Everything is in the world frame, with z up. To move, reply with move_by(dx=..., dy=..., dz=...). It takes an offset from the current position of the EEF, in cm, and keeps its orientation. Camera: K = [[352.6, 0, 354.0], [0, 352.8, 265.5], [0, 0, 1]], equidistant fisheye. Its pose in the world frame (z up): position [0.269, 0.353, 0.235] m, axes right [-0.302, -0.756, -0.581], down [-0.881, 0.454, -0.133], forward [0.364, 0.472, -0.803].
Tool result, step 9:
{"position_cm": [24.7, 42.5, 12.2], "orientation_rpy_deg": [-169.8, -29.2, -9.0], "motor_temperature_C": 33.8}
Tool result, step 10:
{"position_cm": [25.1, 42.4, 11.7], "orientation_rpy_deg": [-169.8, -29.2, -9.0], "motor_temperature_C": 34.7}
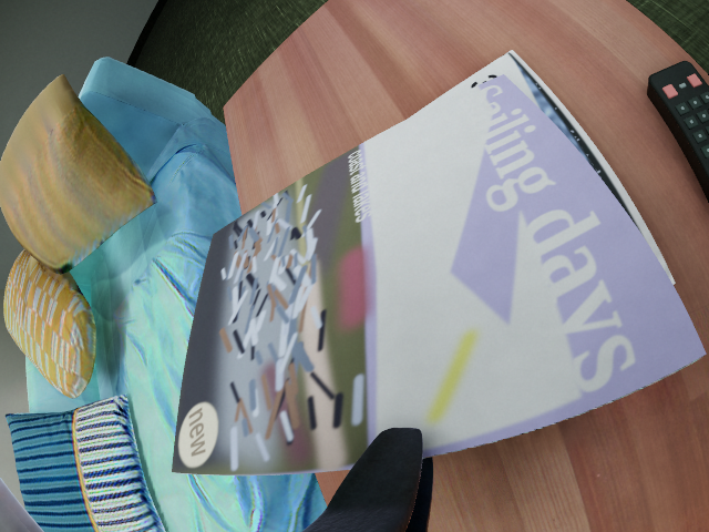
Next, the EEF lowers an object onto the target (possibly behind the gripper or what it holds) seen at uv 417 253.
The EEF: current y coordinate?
42.4 cm
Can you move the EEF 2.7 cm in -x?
move_by(dx=-2.7, dy=0.0, dz=0.0)
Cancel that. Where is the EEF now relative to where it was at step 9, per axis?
[0.4, -0.1, -0.5]
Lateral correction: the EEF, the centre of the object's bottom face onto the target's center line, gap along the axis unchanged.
move_by(dx=1.8, dy=-1.1, dz=0.0)
